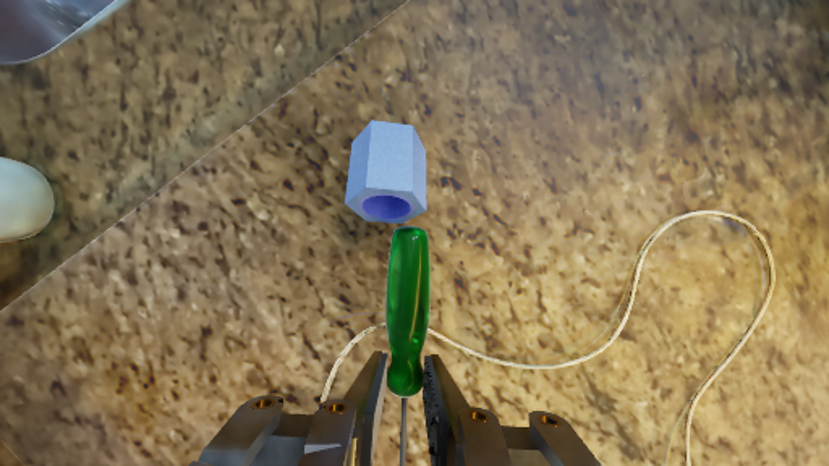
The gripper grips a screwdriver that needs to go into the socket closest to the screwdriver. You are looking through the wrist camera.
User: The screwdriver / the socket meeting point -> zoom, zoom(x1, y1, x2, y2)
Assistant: zoom(280, 130, 540, 390)
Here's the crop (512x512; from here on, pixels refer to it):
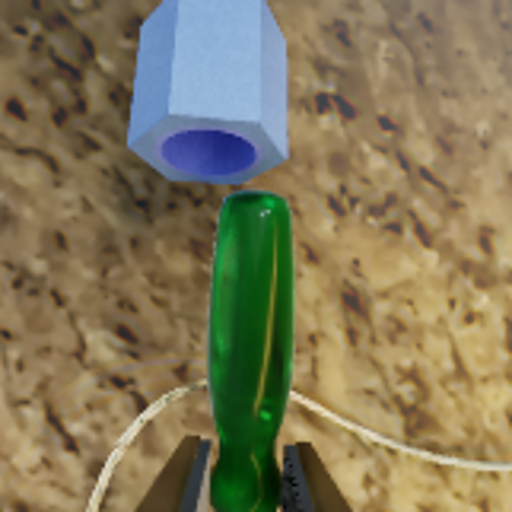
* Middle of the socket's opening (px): [208, 154]
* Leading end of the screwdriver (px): [255, 190]
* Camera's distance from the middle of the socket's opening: 13.8 cm
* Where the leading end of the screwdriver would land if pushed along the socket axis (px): [256, 166]
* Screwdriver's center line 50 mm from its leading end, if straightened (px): [252, 395]

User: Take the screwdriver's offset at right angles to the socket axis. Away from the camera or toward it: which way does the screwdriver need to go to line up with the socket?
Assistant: toward

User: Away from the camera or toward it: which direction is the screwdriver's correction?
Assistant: Toward the camera.

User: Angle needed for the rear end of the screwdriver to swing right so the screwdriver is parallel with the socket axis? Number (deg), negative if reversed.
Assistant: 0

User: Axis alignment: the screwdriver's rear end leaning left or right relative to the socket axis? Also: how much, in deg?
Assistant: 0 degrees

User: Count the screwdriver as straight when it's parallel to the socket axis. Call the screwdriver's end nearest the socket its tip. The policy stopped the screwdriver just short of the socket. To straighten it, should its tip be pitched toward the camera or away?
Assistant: Its tip should be pitched away from the camera.

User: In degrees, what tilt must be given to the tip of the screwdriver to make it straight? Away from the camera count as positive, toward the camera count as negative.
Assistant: +27°
